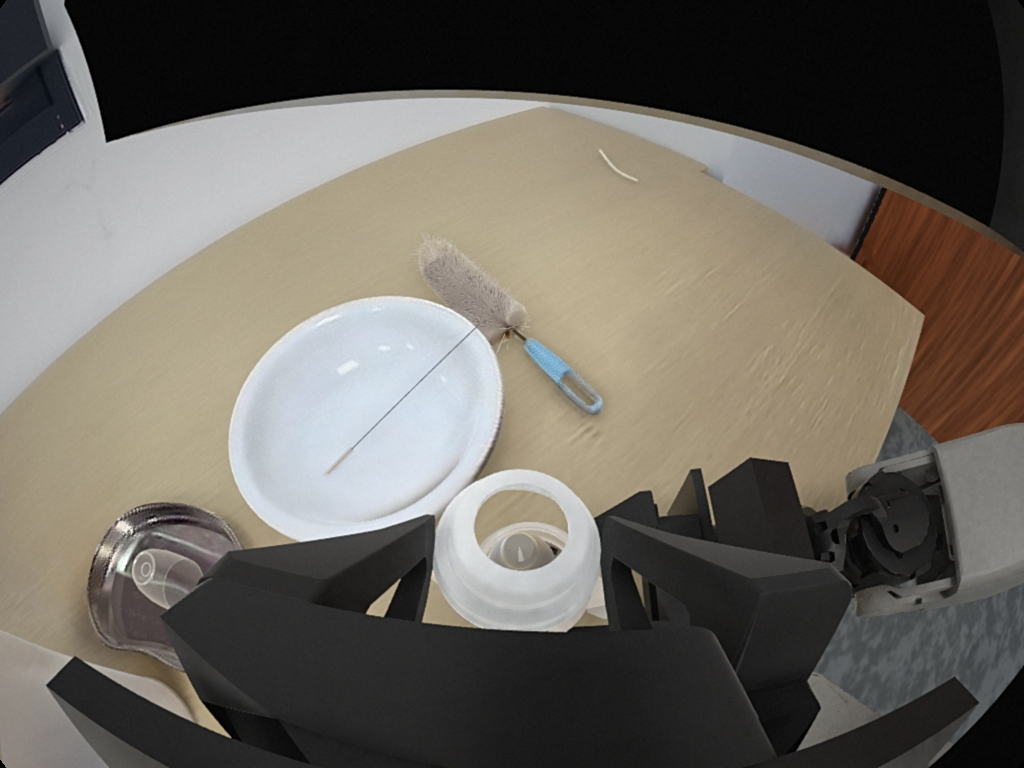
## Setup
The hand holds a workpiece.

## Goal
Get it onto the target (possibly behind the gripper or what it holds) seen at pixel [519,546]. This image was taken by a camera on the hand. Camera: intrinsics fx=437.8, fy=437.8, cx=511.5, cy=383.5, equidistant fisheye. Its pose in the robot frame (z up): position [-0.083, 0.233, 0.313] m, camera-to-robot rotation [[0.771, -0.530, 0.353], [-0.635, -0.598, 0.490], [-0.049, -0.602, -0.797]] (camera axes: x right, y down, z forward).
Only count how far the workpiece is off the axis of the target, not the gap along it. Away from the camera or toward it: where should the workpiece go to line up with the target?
Away from it

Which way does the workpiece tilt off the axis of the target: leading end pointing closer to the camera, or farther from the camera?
closer

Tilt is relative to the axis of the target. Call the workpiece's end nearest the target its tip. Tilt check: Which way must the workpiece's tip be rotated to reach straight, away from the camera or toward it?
The tip must be rotated 4° away from the camera.

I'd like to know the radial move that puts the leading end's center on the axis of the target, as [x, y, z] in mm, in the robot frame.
[2.9, 2.4, 0.0]

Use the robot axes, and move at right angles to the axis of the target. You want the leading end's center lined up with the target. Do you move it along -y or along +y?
+y

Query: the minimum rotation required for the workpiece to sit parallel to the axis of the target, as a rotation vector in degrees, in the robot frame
[0, -7, 0]
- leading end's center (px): (516, 554)
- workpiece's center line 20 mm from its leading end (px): (521, 530)
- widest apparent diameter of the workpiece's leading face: 166 px
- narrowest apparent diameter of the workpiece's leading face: 152 px
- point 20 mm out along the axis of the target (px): (516, 527)
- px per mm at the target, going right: 3.1
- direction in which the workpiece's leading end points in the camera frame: [-0.05, 0.66, 0.75]
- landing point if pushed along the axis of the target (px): (517, 557)
